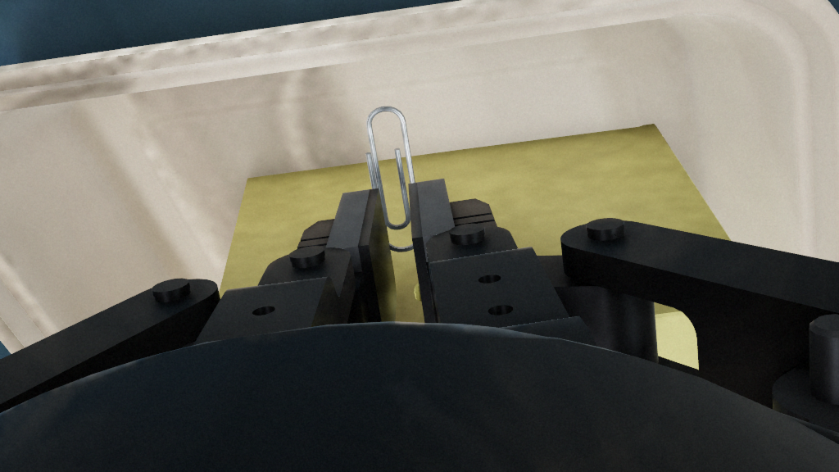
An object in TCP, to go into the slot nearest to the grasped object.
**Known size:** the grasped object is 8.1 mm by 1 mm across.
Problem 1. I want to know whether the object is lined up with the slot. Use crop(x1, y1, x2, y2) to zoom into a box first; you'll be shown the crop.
crop(250, 0, 580, 330)
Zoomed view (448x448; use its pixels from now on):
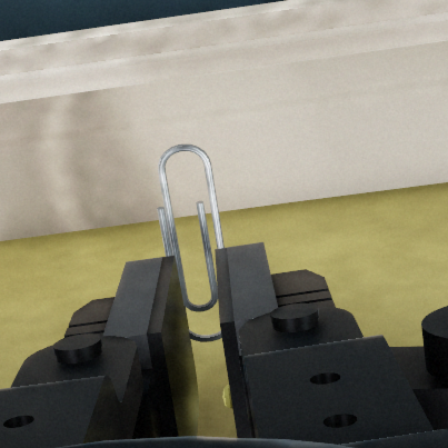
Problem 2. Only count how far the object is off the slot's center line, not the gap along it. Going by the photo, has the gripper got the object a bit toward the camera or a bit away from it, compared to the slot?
A bit toward the camera, 2.7 mm.
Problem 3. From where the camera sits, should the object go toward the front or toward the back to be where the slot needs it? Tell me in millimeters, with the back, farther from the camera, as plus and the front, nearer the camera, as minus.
+2.7 mm
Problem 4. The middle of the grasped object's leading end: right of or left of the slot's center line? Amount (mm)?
7.2 mm left
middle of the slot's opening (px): (268, 391)
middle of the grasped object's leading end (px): (210, 341)
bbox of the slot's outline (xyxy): [221, 373, 316, 409]
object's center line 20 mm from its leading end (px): (189, 214)
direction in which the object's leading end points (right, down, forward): [0.13, 0.85, 0.52]
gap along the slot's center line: 11.5 mm
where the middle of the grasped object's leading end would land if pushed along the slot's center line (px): (220, 408)
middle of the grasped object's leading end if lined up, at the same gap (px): (259, 324)
